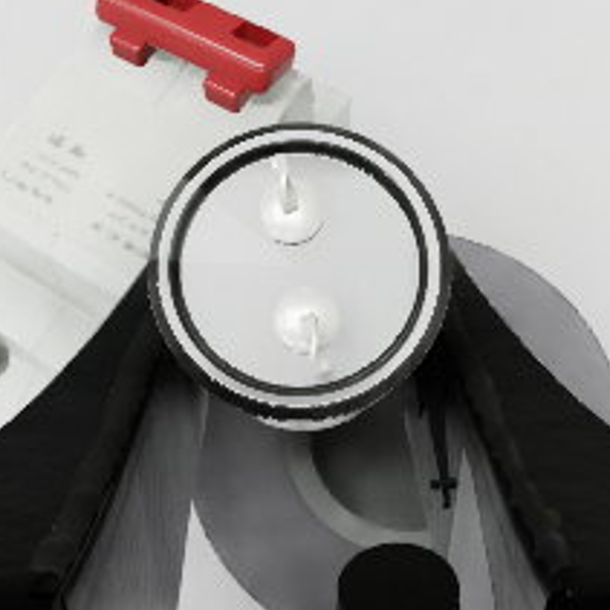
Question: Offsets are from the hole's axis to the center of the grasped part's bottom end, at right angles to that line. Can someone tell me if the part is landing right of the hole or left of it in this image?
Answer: It's landing left of it.
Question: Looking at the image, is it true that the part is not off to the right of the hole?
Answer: Yes
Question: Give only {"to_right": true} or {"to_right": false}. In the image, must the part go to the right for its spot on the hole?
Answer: {"to_right": true}
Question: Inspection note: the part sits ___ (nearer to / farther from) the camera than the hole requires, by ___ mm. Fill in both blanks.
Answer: Farther from, 7.7 mm
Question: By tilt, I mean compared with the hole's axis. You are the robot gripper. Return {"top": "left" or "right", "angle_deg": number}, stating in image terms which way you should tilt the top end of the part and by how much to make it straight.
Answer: {"top": "left", "angle_deg": 2}
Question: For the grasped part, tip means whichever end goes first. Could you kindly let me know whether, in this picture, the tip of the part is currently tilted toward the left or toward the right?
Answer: The tip is tilted toward the left.
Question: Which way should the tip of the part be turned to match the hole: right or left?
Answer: Right
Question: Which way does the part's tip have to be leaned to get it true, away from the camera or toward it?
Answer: Toward
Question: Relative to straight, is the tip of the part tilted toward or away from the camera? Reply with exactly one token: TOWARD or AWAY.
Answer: AWAY
